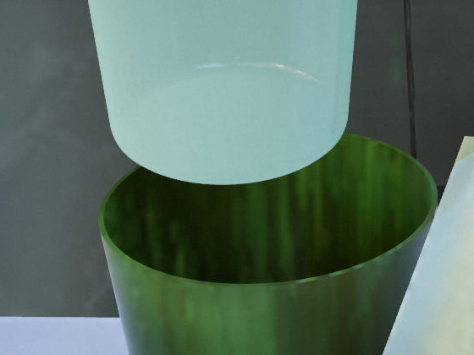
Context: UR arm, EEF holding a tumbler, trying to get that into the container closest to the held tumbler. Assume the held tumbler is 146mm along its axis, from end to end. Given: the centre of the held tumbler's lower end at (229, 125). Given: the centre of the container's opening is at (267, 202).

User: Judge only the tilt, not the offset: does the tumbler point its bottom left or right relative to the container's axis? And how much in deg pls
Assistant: 2° left

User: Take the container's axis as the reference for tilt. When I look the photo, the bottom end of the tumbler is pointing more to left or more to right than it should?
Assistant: left

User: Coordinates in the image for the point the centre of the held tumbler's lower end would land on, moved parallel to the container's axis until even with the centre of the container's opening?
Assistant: (236, 199)

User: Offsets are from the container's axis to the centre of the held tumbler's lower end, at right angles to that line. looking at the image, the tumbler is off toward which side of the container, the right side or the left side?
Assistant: the left side

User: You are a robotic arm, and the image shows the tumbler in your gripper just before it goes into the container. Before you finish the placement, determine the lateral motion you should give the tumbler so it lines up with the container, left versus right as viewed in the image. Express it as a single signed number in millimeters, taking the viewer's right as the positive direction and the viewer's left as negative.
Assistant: +7.0 mm

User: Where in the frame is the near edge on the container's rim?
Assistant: (276, 283)

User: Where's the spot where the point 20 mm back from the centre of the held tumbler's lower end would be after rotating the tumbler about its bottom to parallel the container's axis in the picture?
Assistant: (221, 44)

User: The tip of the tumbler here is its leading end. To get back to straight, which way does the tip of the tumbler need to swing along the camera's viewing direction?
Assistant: Toward the camera

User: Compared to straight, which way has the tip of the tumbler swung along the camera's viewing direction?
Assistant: Away from the camera

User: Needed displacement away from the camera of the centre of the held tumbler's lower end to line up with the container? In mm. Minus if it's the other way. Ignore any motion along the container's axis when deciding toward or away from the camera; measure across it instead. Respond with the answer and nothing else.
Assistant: -2.9

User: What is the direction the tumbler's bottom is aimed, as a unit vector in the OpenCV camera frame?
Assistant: [0.03, 0.83, 0.56]
